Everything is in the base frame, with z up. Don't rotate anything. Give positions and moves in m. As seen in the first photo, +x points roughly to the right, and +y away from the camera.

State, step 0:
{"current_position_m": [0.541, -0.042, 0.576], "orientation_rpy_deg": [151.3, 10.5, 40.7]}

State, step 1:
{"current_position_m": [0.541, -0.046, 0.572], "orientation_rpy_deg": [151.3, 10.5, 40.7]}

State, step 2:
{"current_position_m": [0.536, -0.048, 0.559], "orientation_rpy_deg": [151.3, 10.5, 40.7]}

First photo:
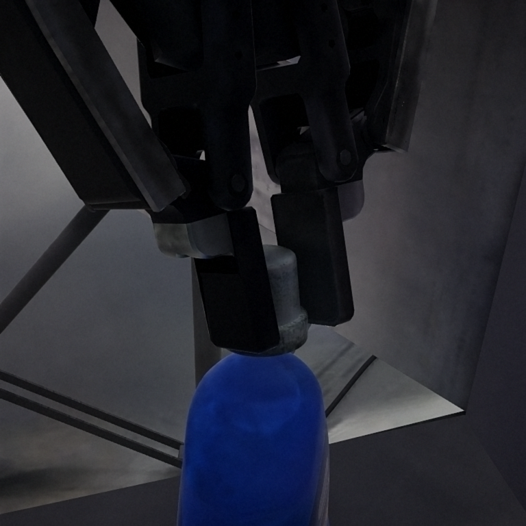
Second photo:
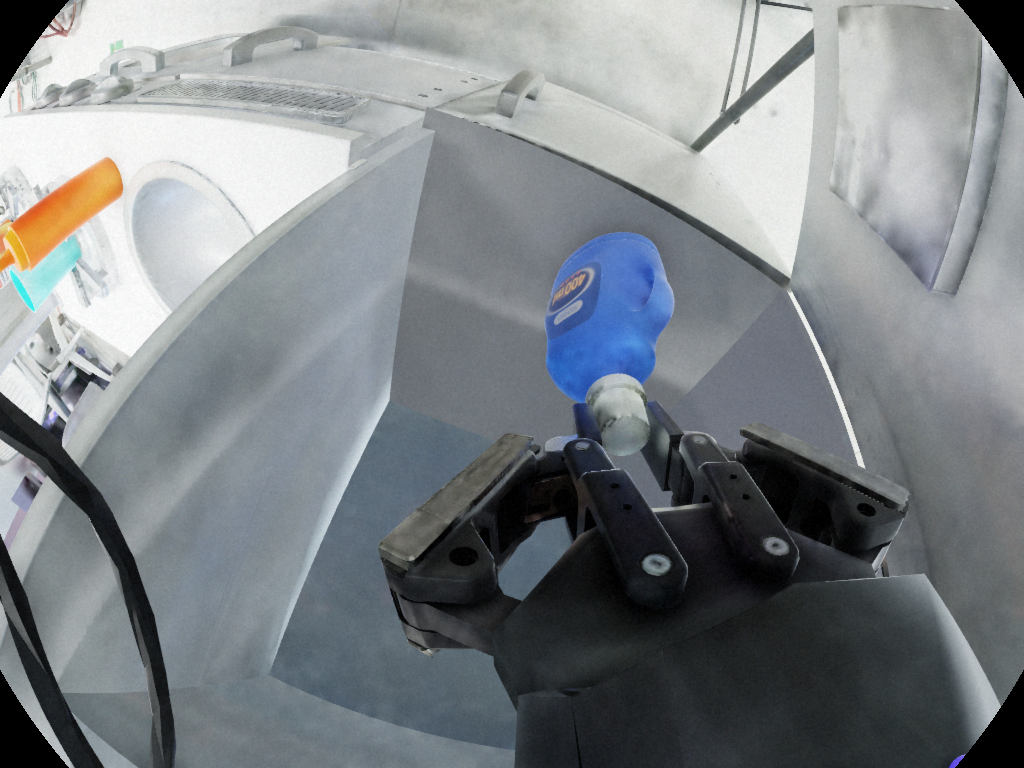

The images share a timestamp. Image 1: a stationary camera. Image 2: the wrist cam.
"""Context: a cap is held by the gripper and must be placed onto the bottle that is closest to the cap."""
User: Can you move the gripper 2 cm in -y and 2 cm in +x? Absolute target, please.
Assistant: [0.556, -0.068, 0.559]
